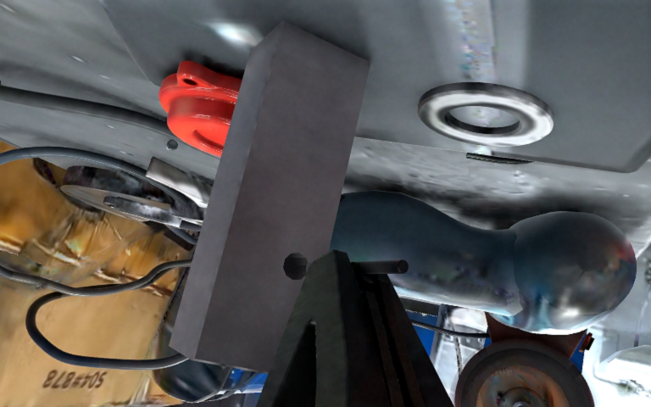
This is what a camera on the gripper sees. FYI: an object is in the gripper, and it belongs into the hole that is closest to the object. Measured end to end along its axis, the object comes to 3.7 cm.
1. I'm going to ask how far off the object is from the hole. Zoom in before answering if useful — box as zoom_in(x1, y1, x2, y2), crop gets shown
zoom_in(230, 160, 420, 350)
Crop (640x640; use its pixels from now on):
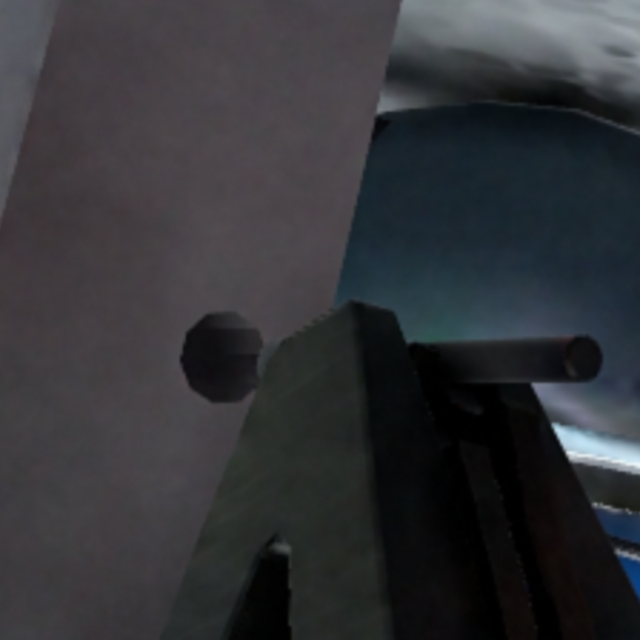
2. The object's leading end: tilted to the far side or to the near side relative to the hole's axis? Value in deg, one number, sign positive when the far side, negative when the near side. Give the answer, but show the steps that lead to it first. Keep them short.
If it were straight, the object would be seen about 26° from end-on
It's seen about 26° from end-on
Its tail end leans 26 - 26 = 0°
=> 0
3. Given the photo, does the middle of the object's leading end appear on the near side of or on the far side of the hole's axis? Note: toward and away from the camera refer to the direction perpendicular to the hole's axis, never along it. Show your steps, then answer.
Leading end at [281, 366], hole at [224, 357]
Gap along the axis ≈ 18.5 mm
Pushed straight in, it lands at [178, 363]
Its miss has a component of 45.4 px to the near side
Scale that way ≈ 11.58 px/mm
Offset = 45.4 / 11.58 = 3.9 mm
=> Near side
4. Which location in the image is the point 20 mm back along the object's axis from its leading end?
[425, 362]
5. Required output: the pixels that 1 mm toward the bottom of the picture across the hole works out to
12.6
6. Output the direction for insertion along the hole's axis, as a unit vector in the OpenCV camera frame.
[-0.46, 0.09, 0.89]
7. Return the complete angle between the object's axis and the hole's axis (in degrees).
1
